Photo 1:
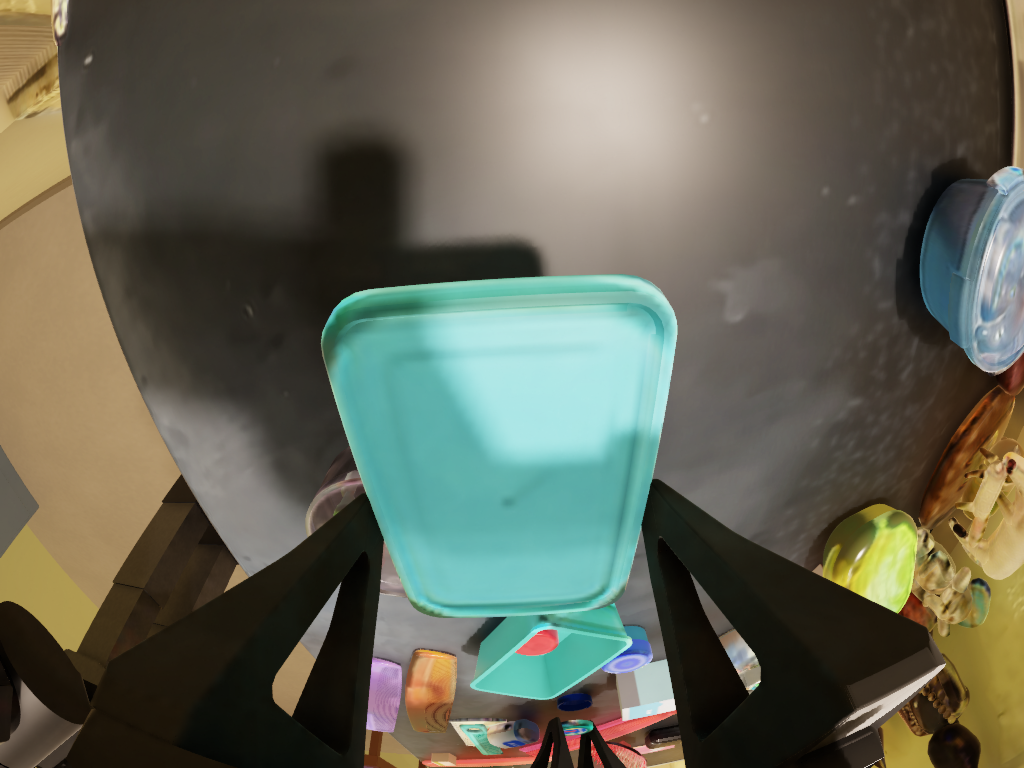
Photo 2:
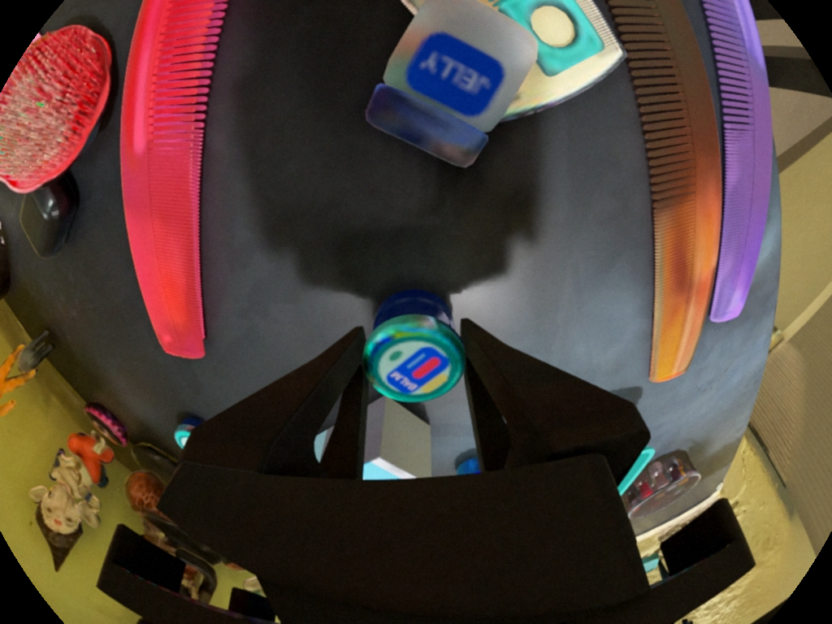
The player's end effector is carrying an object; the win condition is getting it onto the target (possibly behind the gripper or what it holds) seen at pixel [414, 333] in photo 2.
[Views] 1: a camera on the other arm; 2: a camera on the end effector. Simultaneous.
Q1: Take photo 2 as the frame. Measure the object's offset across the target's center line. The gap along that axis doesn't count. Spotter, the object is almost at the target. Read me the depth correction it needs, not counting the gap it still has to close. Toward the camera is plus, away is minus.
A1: -4.2 mm

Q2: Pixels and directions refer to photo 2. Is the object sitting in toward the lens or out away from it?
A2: in

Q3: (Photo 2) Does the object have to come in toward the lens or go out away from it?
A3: out
